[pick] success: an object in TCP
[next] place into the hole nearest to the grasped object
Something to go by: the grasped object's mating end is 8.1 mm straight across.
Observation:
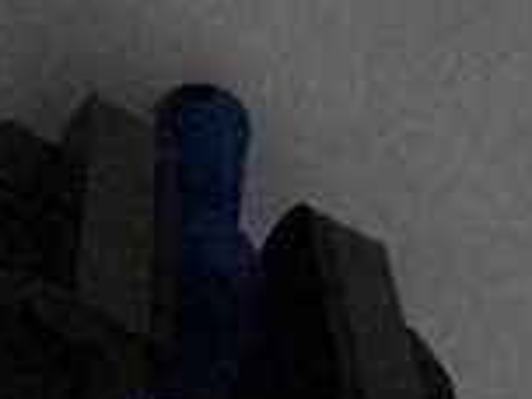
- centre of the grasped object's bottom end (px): (198, 143)
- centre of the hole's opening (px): (196, 135)
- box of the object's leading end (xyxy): [149, 99, 247, 185]
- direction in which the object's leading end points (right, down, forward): [0.10, -0.46, 0.88]
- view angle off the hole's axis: 24.5°
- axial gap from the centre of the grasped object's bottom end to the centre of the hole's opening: 1.6 mm
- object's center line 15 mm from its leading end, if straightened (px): (227, 220)
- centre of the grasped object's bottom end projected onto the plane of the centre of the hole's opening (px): (195, 135)
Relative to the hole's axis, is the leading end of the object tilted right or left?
right
